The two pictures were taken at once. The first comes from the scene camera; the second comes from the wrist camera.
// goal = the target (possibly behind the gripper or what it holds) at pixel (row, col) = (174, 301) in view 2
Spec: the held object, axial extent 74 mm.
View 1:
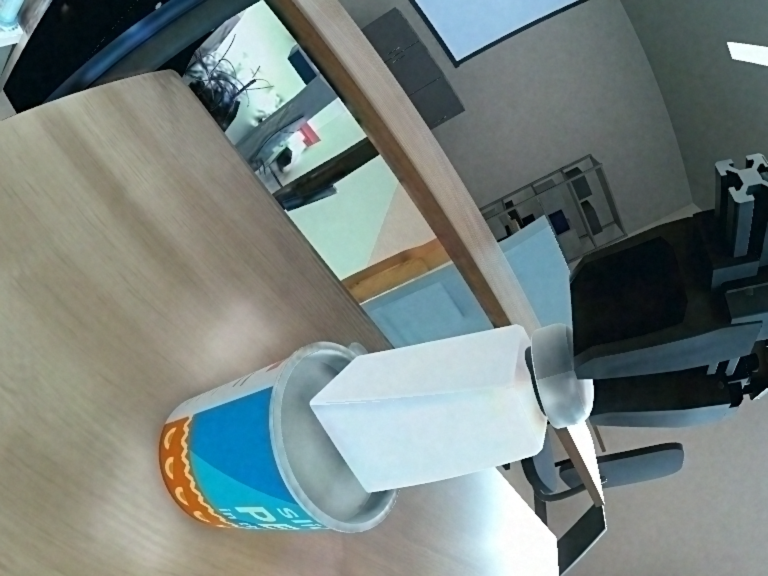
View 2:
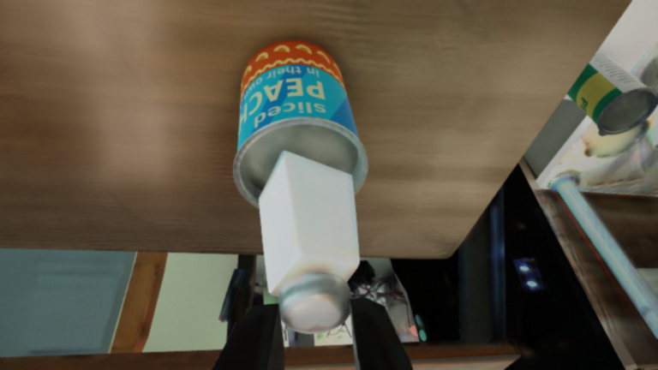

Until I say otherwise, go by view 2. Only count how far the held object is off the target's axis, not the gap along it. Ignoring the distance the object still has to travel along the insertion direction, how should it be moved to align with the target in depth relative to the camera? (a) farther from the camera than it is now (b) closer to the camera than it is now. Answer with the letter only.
b
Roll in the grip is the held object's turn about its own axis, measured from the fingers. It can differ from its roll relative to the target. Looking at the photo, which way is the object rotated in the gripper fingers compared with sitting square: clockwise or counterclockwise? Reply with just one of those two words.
clockwise
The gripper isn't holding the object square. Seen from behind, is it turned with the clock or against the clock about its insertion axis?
It's turned with the clock.
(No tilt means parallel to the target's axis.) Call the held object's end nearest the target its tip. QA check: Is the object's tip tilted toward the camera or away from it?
The tip is tilted 6.2° away from the camera.
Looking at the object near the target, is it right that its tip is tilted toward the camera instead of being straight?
No
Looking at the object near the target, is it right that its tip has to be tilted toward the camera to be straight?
Yes
